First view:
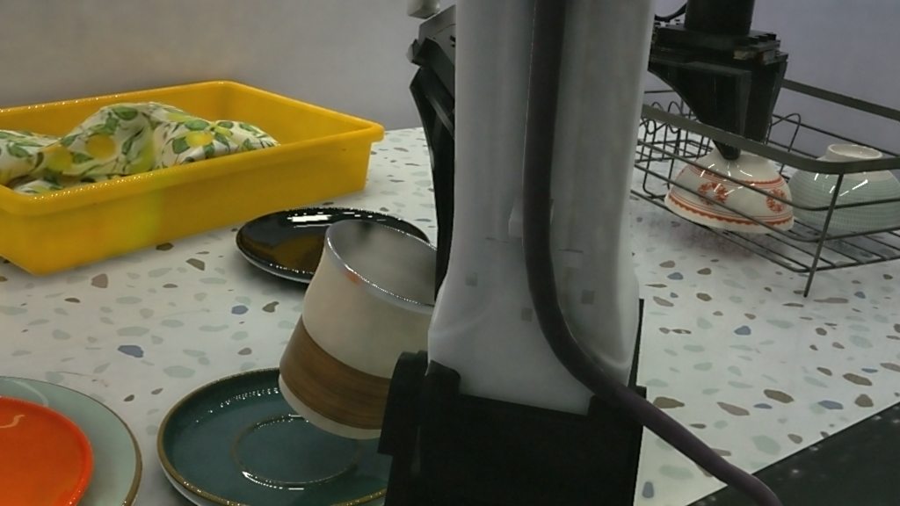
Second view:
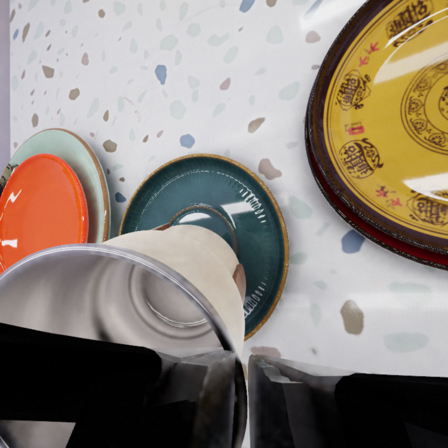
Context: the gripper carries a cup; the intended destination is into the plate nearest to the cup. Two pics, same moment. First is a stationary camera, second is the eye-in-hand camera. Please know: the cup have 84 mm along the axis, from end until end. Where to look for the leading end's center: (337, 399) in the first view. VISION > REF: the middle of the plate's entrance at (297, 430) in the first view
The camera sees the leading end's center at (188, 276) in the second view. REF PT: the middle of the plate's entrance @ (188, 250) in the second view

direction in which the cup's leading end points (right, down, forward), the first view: [-0.41, 0.84, 0.36]
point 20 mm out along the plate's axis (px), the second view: (171, 251)
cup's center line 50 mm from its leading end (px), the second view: (152, 321)
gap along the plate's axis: 22.4 mm
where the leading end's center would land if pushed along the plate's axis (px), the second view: (206, 272)
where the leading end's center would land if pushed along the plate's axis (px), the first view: (336, 437)
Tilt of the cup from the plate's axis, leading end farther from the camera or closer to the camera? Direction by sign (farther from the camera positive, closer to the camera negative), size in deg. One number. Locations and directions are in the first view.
4.0
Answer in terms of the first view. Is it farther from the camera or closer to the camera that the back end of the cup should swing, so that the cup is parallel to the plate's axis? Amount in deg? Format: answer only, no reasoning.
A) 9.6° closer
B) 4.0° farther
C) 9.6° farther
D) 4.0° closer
B
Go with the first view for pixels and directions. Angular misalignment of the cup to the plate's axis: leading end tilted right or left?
left
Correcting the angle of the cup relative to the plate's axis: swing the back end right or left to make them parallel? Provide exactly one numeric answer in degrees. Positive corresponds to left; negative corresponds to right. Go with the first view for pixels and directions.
19.4
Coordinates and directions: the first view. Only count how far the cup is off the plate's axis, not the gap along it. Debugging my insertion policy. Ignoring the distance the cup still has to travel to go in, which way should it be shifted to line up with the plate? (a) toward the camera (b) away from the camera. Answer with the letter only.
b
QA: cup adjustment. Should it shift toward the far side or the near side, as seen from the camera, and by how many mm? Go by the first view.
Far side, 6.7 mm
